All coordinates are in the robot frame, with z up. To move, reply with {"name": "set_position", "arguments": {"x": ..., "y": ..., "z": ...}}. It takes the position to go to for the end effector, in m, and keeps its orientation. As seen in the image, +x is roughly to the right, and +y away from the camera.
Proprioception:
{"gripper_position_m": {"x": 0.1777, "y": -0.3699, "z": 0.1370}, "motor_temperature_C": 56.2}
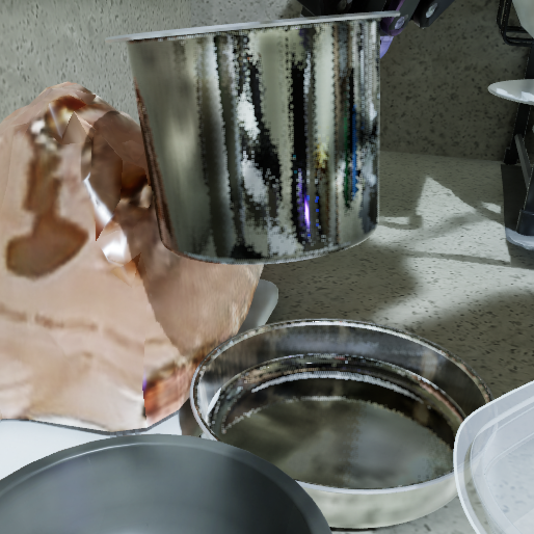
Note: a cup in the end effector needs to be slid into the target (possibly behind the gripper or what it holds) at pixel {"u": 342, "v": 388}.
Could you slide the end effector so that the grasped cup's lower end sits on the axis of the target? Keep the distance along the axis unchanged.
{"name": "set_position", "arguments": {"x": 0.2122, "y": -0.3754, "z": 0.1370}}
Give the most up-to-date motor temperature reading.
56.2 C
